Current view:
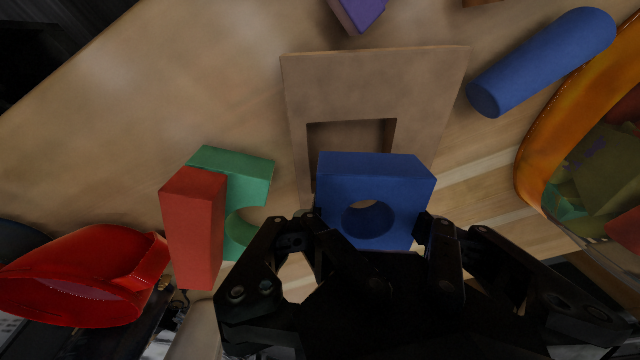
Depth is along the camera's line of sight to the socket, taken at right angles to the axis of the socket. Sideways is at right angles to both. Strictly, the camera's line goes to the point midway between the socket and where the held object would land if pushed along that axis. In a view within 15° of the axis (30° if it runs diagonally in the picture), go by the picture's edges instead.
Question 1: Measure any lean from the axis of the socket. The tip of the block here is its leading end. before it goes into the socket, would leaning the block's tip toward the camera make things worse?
no
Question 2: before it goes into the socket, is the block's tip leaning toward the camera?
no
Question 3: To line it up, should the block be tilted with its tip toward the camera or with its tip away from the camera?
Tilt it 7° with its tip toward the camera.
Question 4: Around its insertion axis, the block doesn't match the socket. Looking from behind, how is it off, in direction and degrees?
Clockwise by 3°
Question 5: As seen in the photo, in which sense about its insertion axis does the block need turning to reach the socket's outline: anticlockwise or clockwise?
anticlockwise
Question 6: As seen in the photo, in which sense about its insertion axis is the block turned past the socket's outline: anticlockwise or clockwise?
clockwise
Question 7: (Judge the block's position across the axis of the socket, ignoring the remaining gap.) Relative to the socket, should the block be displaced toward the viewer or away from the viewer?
Toward the viewer
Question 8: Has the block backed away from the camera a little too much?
Yes
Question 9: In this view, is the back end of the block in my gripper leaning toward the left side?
Yes
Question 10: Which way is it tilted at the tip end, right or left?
right
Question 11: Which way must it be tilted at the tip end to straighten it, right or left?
left
